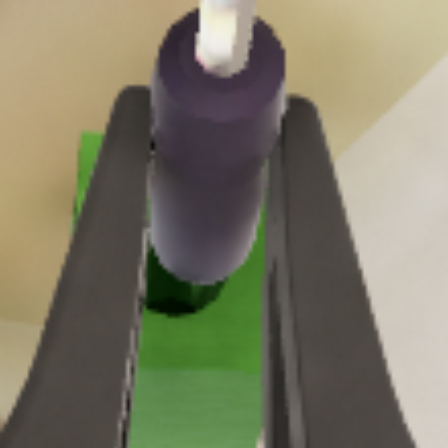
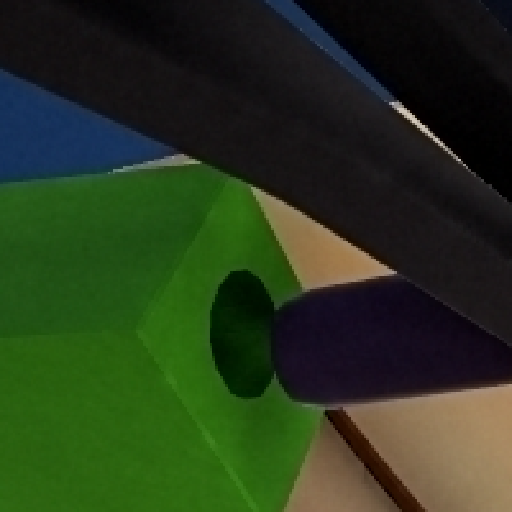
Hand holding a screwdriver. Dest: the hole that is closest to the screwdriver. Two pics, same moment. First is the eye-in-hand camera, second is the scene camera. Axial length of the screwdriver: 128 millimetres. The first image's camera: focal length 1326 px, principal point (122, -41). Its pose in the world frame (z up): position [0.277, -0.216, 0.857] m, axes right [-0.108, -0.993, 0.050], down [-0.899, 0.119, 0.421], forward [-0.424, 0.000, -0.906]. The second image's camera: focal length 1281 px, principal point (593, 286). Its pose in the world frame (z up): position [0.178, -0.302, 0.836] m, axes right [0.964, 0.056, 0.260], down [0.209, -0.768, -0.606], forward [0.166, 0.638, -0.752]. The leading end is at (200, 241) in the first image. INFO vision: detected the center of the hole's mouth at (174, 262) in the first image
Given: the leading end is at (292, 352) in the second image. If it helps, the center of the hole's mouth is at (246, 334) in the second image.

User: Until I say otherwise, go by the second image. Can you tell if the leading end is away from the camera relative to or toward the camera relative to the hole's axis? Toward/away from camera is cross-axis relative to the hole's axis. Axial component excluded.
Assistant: Toward
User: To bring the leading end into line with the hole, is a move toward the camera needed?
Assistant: No
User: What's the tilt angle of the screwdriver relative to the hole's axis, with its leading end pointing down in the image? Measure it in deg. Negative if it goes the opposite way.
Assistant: +4.0
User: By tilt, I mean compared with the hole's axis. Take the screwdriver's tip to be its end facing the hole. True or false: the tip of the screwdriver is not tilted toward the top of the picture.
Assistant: True
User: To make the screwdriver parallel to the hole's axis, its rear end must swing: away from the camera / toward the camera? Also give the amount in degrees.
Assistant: 3.3 degrees away
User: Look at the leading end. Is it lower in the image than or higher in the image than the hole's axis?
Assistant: Lower
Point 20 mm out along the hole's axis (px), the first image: (179, 196)
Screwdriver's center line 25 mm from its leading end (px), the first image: (208, 169)
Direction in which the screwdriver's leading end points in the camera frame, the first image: [0.01, 0.51, 0.86]
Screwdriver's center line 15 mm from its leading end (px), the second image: (417, 335)
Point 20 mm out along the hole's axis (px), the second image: (413, 324)
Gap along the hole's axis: 7 mm
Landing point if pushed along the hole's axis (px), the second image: (237, 355)
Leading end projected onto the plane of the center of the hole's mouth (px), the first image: (198, 262)
